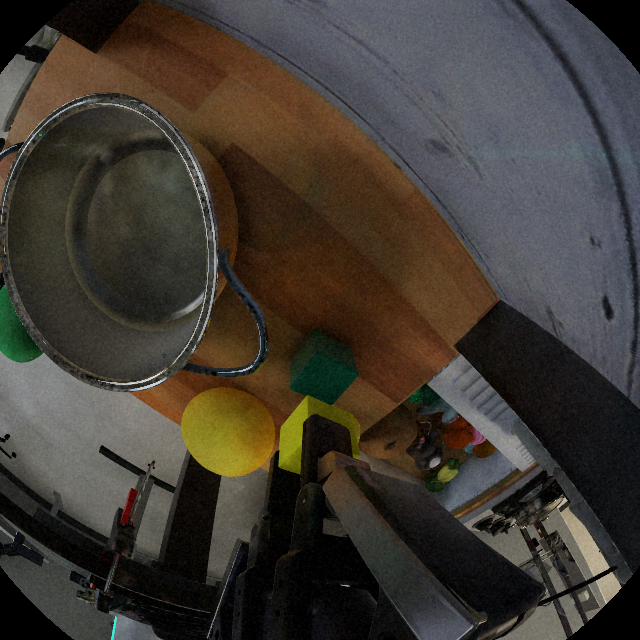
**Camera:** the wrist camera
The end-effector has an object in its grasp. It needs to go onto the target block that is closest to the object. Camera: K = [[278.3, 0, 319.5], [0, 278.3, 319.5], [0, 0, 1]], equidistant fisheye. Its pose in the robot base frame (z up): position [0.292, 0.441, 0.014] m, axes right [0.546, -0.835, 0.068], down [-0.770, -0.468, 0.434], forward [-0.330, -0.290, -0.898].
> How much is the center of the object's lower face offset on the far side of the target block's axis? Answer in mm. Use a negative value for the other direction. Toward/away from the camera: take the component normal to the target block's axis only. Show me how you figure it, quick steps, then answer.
Leading end at (316, 420), target block at (324, 382)
Gap along the axis ≈ 16.0 mm
Pushed straight on, it lands at (314, 401)
Its miss has a component of 17.9 px away from the camera
Scale that way ≈ 1.3 px/mm
Offset = 17.9 / 1.3 = 13.8 mm
Final answer: 13.8
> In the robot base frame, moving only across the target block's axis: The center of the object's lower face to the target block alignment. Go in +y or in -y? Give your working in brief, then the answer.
Move right ≈ 6.6 mm, along [0.61, -0.79, 0.00]
Move away from the camera ≈ -13.8 mm, along [-0.79, -0.61, 0.00]
y: 6.6 × -0.79 + -13.8 × -0.61 = 3.2 mm
Final answer: +y
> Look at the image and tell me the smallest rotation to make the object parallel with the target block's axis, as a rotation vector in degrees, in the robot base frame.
[1, 1, 0]
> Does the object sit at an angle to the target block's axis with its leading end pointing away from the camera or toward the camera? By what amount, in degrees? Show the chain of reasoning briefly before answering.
If it were straight, the object would be seen about 47° from end-on
It's seen about 46° from end-on
Its tail end leans 47 - 46 = 1° toward the camera, so its leading end points away from the camera
Final answer: Away, 1 degree
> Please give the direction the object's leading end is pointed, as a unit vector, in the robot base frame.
[0.01, -0.02, -1.00]
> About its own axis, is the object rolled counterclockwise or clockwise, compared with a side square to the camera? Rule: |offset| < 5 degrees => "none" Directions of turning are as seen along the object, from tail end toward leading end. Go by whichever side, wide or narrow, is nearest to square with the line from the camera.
Clockwise
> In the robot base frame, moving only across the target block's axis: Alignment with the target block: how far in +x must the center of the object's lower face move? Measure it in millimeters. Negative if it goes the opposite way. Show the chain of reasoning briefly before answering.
Move right ≈ 6.6 mm, along [0.61, -0.79, 0.00]
Move away from the camera ≈ -13.8 mm, along [-0.79, -0.61, 0.00]
x: 6.6 × 0.61 + -13.8 × -0.79 = 14.9 mm
Final answer: 14.9
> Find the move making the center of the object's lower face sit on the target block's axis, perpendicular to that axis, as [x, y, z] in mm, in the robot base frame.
[15.0, 3.1, 0.0]
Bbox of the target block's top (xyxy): [288, 352, 360, 408]
